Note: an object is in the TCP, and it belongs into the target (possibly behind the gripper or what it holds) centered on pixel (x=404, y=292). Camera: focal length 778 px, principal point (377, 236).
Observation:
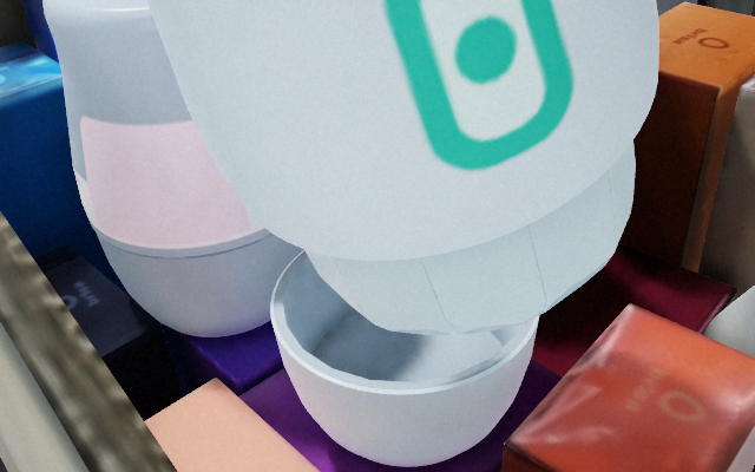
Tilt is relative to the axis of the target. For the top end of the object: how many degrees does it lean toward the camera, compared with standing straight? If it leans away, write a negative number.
+12.2°
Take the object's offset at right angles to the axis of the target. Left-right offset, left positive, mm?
-10.7 mm
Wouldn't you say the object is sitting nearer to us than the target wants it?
Yes
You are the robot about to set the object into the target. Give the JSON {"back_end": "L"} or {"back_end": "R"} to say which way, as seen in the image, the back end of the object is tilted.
{"back_end": "L"}
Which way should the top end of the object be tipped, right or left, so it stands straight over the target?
It should be tipped right.
